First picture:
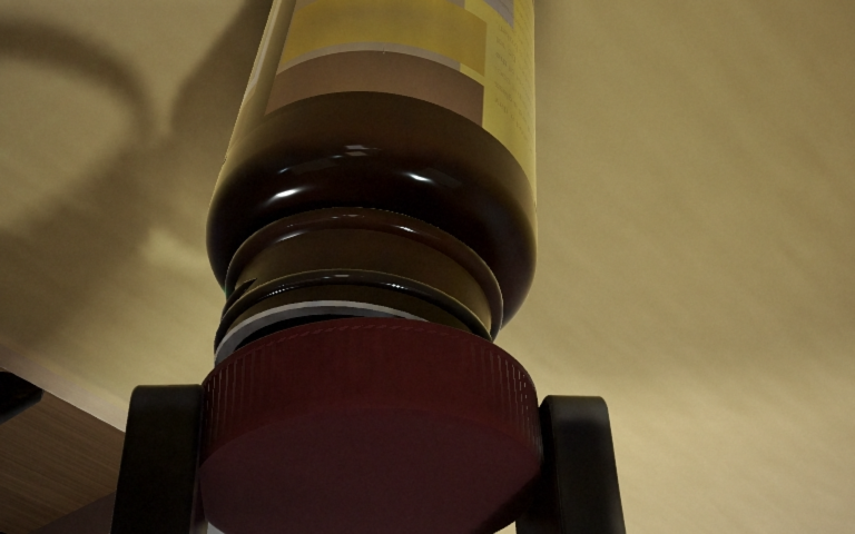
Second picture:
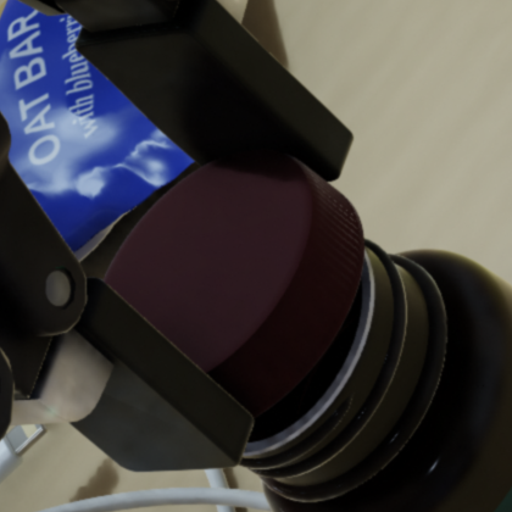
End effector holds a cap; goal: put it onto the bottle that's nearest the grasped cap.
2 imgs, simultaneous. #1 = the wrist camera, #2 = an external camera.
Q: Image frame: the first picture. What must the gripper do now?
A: Tilt the cap's back end 7° left, pivoting on its leading end. Move the cap 2.3 mm left and 2.1 mm farther from the camera. Then slide it straight on.

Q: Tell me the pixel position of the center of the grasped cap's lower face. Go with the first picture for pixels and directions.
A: (368, 414)

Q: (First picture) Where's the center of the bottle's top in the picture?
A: (352, 391)

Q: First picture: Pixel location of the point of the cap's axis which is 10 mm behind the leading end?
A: (369, 491)

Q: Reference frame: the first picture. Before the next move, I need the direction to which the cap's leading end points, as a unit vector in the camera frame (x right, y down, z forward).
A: [-0.06, -0.78, 0.62]

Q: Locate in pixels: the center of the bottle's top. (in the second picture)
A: (277, 337)

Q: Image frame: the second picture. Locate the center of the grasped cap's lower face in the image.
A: (249, 310)

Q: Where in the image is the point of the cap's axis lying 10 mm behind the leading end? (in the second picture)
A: (202, 272)

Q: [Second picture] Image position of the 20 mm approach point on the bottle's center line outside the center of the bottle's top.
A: (176, 277)

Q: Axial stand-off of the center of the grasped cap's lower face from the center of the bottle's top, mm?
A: 4.3 mm

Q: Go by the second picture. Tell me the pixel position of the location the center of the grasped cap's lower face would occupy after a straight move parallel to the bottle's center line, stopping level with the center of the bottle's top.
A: (270, 323)

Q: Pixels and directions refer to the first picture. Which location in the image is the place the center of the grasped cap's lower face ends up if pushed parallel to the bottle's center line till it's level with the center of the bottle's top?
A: (371, 385)
